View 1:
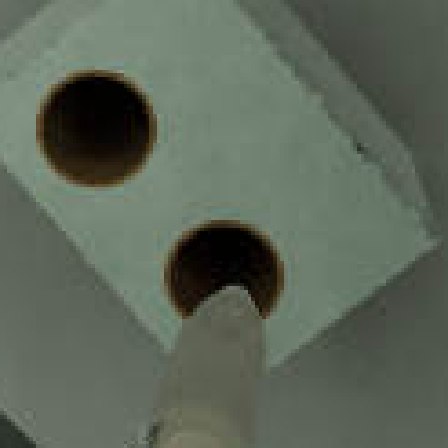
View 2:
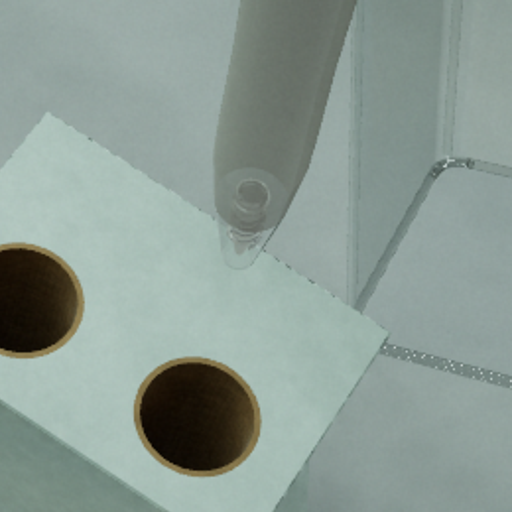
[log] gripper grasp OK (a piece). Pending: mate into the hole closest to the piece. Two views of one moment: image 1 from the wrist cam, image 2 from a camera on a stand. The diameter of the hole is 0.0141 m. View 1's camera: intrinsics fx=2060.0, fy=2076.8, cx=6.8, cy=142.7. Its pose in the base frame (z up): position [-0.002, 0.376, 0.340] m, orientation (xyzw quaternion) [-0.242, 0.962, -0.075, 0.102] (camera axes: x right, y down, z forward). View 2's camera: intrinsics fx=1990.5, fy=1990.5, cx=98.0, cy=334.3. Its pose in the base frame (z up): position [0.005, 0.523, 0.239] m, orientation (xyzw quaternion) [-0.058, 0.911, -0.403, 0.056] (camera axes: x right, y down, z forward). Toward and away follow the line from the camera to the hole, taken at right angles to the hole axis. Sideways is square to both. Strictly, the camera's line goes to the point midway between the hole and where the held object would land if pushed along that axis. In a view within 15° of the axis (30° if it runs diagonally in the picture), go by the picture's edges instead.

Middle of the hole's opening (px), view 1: (223,277)
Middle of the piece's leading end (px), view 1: (234,299)
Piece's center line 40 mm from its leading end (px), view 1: (208,403)
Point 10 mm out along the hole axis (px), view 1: (223,302)
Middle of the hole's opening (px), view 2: (197,416)
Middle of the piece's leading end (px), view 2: (237,257)
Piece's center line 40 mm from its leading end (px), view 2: (288,41)
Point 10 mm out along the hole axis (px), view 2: (213,384)
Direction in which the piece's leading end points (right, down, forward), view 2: [-0.05, 0.46, 0.89]
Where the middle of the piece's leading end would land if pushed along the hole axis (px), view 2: (189,362)
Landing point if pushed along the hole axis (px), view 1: (233,226)
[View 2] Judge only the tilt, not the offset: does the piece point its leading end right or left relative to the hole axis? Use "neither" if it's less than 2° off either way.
Right
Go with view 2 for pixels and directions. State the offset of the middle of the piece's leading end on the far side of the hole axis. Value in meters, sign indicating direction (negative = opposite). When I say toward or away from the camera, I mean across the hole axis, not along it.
0.0060
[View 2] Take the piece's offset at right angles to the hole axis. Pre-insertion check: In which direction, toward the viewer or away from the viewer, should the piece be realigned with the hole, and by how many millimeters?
Toward the viewer, 6.0 mm
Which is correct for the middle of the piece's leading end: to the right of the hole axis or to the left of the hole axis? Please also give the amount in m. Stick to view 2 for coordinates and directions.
Left, 0.0037 m
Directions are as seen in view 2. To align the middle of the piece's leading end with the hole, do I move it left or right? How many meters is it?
Right, 0.0037 m
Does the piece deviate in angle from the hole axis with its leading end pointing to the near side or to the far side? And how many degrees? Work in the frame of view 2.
Near side, 1°
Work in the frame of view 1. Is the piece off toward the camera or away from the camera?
toward the camera
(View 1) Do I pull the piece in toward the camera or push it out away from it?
Push it out away from the camera, 6.9 mm.
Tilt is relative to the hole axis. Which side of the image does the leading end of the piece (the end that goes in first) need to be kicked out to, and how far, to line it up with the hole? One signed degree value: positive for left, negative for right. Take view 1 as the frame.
4°
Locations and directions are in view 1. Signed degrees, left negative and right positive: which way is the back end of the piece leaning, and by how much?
-4°
